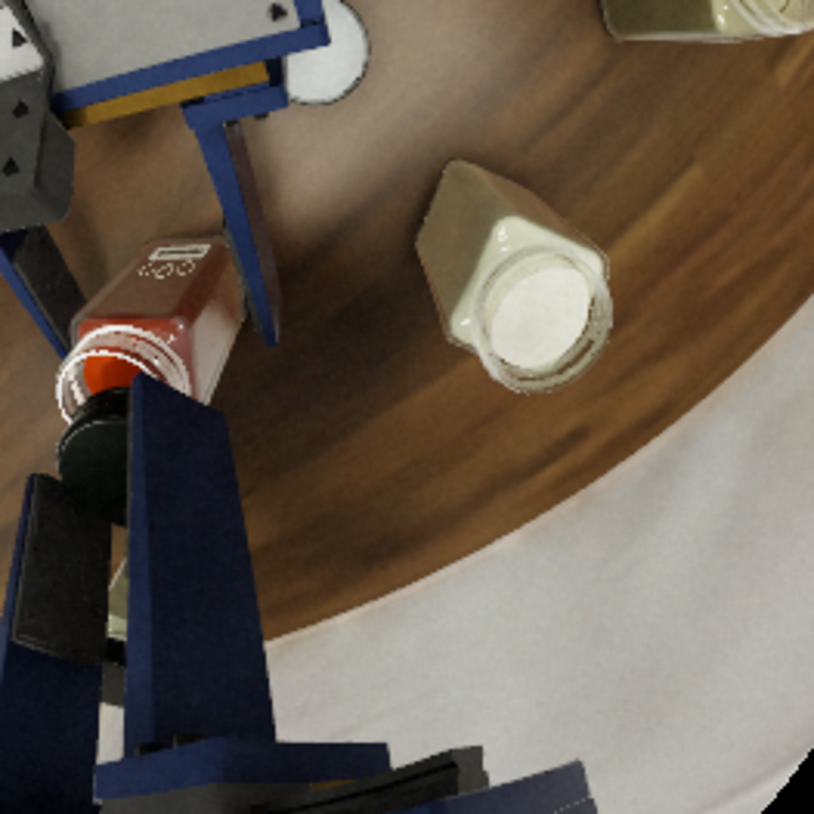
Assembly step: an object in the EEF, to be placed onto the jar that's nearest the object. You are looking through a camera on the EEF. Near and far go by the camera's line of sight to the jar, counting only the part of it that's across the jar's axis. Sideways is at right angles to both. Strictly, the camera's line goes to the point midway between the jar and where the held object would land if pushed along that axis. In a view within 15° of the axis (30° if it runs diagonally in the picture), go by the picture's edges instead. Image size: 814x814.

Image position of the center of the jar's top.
(112, 405)
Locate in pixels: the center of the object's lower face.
(140, 448)
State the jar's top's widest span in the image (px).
126
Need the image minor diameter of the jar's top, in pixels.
99
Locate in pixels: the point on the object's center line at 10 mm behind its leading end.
(129, 471)
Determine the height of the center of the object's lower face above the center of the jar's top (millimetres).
8.0
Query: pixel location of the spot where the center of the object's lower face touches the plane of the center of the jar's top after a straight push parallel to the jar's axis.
(149, 432)
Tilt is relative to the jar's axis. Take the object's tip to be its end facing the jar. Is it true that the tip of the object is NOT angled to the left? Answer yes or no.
no
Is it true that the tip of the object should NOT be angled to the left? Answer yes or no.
yes
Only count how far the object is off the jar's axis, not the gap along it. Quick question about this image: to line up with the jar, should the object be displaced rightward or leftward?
It should be displaced leftward.
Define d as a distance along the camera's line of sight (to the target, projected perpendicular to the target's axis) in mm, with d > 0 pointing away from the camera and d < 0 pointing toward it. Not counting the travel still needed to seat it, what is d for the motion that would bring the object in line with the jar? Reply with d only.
-1.8
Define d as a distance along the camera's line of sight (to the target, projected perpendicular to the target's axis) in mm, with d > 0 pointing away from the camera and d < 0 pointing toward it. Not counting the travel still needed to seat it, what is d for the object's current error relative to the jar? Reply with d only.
1.8
